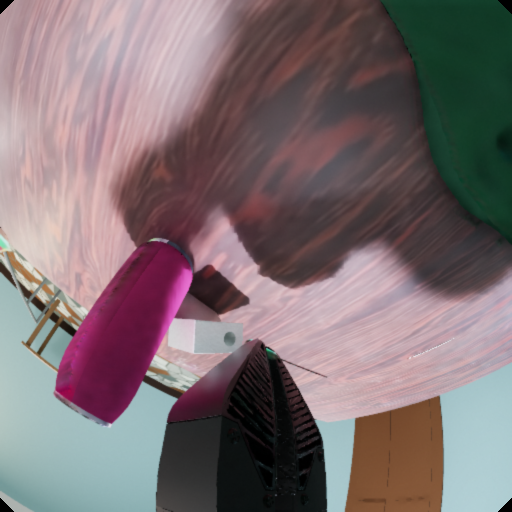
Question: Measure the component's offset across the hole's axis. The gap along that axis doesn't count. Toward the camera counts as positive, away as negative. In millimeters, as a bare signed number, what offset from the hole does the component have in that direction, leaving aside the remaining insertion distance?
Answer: 5.0

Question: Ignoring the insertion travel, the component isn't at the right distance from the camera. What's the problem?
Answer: It's too close to the camera.

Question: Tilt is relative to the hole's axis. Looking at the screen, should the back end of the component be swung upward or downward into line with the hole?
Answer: upward

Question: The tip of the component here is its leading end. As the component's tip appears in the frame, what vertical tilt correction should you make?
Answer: Tip tilted down

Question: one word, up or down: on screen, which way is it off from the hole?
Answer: down

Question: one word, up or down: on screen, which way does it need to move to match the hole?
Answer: up

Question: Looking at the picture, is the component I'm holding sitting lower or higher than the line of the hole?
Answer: lower

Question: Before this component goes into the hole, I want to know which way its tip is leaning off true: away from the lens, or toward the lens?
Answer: Away from the lens
